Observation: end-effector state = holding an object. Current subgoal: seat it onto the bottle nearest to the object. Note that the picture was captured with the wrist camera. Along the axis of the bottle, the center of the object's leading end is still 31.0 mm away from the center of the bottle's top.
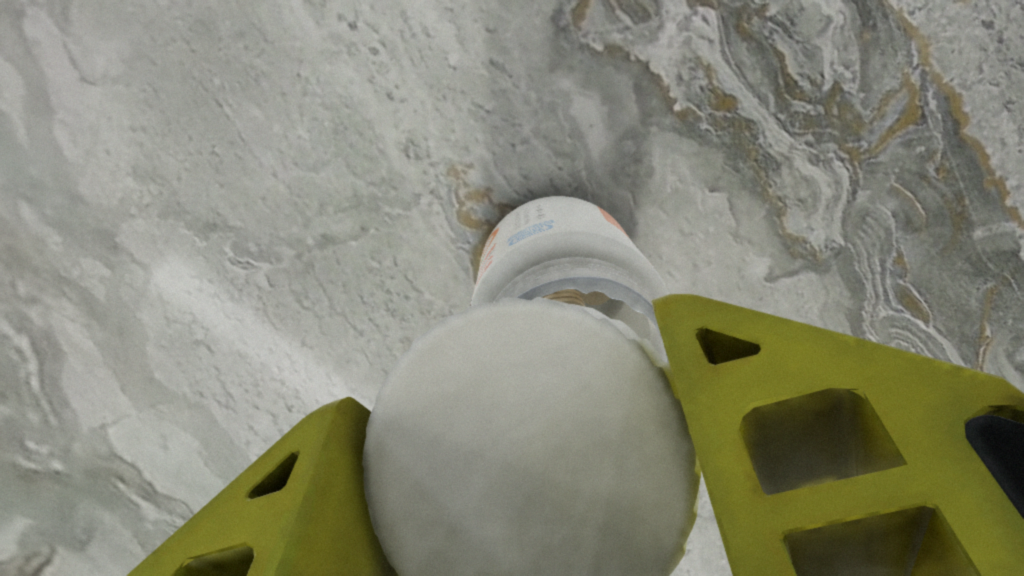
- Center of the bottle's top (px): [579, 373]
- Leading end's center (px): [546, 452]
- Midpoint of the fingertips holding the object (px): [507, 369]
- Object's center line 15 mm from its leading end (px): [519, 470]
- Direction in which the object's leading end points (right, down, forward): [0.26, 0.08, 0.96]
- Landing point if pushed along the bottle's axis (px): [539, 370]
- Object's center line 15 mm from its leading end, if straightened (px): [551, 513]
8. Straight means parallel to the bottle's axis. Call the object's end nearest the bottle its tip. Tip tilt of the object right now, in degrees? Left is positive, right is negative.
-11°
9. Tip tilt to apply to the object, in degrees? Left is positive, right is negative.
+11°
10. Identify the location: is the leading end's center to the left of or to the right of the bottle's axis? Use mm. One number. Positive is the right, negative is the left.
-7.0
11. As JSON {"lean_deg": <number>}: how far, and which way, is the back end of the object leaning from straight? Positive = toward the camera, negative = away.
{"lean_deg": 21}
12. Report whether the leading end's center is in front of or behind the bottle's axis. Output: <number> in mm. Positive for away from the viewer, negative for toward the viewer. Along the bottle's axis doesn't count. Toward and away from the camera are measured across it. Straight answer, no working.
-1.7
